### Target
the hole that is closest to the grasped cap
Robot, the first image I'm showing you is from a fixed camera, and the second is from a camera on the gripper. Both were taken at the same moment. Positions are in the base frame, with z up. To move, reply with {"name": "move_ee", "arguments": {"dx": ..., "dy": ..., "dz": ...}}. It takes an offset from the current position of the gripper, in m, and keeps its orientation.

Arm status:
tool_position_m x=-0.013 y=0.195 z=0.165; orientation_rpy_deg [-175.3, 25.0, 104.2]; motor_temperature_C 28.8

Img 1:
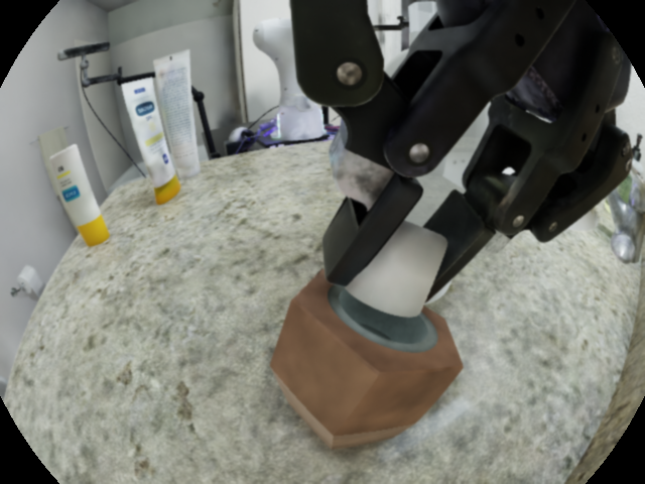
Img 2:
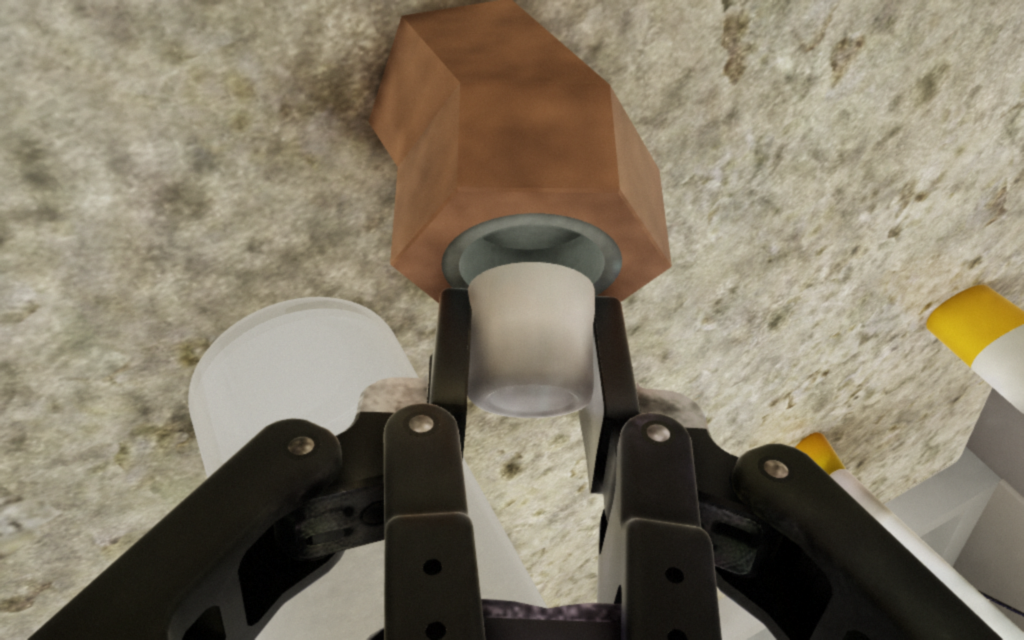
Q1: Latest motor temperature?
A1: 28.8 C
